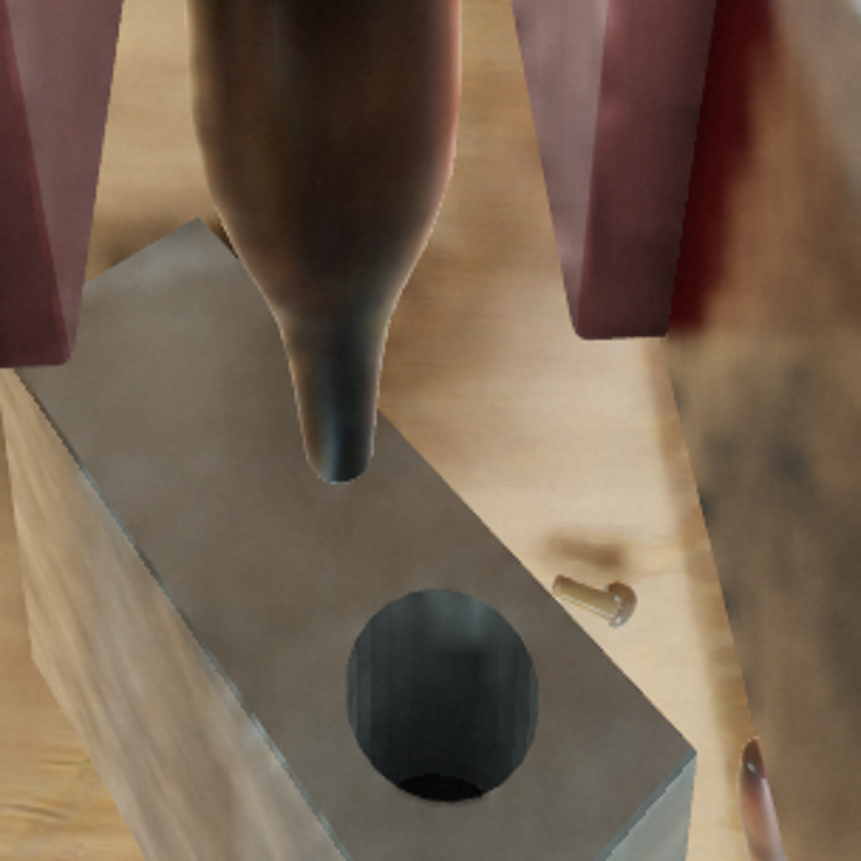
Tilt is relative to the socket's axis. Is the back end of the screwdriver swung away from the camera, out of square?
No

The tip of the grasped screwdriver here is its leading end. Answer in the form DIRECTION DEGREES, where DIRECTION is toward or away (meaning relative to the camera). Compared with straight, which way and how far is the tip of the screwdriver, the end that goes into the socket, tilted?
away 2.0

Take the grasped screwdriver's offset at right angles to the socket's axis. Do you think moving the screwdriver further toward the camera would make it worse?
No

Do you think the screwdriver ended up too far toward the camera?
No

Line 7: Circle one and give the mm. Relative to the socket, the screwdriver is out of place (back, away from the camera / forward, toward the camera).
Back, away from the camera, 2.4 mm

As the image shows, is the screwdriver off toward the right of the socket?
No

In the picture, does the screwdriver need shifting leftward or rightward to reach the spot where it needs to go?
It needs shifting rightward.

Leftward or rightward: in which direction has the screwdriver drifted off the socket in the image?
Leftward
